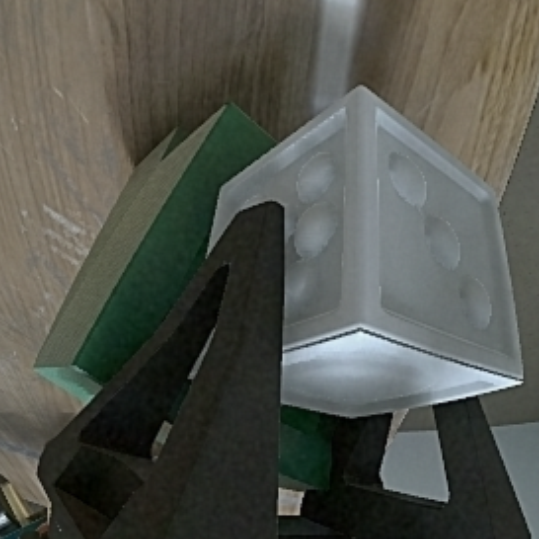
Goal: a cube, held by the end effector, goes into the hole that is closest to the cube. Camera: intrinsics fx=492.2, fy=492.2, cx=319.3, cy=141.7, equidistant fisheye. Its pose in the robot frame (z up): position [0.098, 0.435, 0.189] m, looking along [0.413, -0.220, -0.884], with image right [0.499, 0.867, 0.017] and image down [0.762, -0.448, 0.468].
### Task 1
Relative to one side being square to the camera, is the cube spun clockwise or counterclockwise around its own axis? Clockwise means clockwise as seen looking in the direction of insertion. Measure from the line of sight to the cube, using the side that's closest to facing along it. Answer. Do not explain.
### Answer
Clockwise

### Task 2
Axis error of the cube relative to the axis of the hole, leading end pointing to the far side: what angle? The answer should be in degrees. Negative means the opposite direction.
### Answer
-3

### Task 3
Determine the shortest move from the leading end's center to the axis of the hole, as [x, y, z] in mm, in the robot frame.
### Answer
[0.5, 0.2, -0.1]

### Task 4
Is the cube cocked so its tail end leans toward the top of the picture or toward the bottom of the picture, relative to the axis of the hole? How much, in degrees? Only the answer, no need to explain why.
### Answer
Up, 4°

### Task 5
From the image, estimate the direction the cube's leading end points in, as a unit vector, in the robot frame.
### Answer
[0.25, -0.92, -0.30]

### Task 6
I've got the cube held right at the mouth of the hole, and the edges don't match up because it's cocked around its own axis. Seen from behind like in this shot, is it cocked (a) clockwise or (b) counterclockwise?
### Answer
b

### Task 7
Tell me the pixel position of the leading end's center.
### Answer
(285, 307)

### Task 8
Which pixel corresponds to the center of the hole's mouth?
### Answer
(271, 312)

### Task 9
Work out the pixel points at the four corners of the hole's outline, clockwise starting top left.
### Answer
(233, 183), (359, 281), (313, 437), (148, 348)

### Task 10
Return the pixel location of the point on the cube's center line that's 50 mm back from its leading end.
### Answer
(437, 245)

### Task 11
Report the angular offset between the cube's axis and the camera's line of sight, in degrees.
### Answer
42°

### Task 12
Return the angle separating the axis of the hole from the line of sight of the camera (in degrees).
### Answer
37°

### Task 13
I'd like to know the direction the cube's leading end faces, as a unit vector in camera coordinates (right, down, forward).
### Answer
[-0.67, 0.46, 0.57]

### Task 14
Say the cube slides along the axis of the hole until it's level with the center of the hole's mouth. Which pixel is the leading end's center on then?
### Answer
(270, 311)
